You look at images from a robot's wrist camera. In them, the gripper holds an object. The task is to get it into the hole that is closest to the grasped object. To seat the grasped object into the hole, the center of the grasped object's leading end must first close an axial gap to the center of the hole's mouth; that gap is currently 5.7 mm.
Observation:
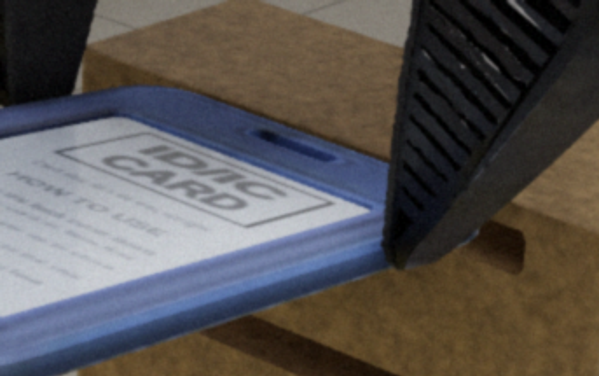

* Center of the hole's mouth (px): x=339, y=187
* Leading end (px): x=322, y=153
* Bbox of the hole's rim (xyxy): [169, 103, 526, 278]
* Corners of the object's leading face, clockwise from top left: x=177, y=84, x=483, y=196, x=478, y=228, x=173, y=114
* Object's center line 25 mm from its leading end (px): x=218, y=179
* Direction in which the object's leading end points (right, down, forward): [0.52, -0.22, 0.82]
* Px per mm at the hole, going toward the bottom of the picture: 6.3
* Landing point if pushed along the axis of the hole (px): x=345, y=144
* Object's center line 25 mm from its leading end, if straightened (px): x=216, y=197
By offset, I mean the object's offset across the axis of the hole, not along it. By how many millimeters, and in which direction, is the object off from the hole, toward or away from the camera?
5 mm toward the camera
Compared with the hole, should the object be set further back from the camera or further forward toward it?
Further back
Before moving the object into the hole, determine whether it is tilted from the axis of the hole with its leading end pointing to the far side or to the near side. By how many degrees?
4.0 degrees to the far side
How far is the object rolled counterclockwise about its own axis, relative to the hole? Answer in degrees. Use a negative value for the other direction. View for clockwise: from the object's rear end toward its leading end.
-0.3
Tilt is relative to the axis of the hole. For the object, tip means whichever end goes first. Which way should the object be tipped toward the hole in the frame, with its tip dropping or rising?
rising
